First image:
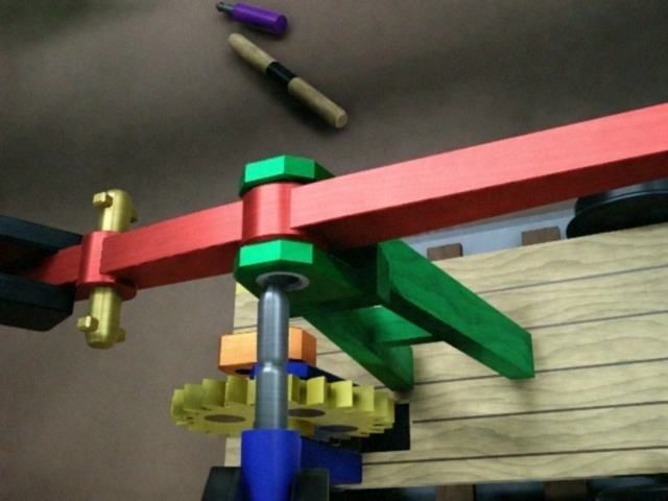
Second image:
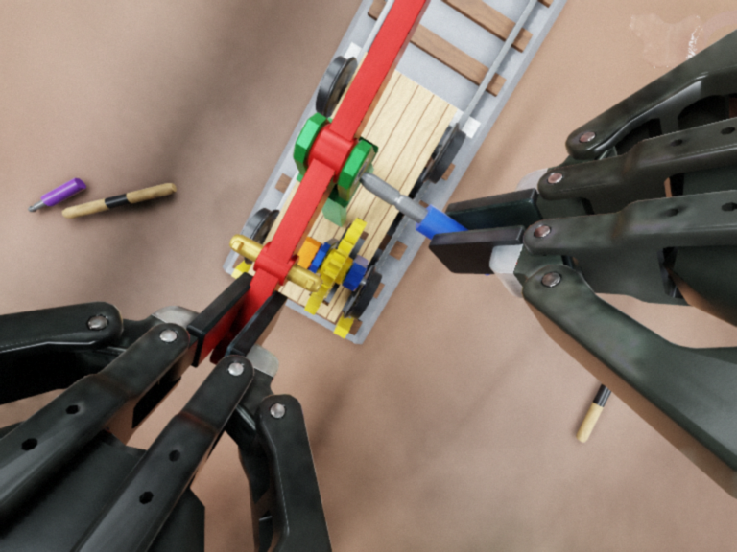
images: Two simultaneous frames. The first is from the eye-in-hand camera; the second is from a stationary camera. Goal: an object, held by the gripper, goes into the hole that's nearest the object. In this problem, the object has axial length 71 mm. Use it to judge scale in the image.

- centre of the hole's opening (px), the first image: (282, 281)
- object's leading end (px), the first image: (273, 286)
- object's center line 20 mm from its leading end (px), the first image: (272, 376)
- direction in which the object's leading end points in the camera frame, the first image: [0.00, -0.96, 0.29]
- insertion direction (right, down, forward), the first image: [0.01, -0.92, 0.39]
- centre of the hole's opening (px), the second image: (361, 171)
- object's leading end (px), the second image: (361, 176)
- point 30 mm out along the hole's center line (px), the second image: (422, 207)
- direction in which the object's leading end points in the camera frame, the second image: [-0.84, -0.51, -0.18]
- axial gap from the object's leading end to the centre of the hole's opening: 1 mm
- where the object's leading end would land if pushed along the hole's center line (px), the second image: (359, 174)
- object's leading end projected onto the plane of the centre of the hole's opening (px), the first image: (274, 281)

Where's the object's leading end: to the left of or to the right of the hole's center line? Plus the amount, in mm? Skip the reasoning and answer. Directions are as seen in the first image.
2 mm left

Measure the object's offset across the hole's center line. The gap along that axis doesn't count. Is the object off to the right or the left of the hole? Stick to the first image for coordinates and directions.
It's off to the left.

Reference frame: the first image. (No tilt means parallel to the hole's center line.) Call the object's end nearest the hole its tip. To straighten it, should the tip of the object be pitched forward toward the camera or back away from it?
The tip should be pitched back away from the camera.

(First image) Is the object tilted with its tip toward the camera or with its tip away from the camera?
It's tilted 6° with its tip toward the camera.

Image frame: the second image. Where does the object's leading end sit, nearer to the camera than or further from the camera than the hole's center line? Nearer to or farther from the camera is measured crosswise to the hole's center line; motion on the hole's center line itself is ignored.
nearer

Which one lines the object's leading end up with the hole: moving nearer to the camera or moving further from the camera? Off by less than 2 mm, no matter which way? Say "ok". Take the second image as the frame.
ok
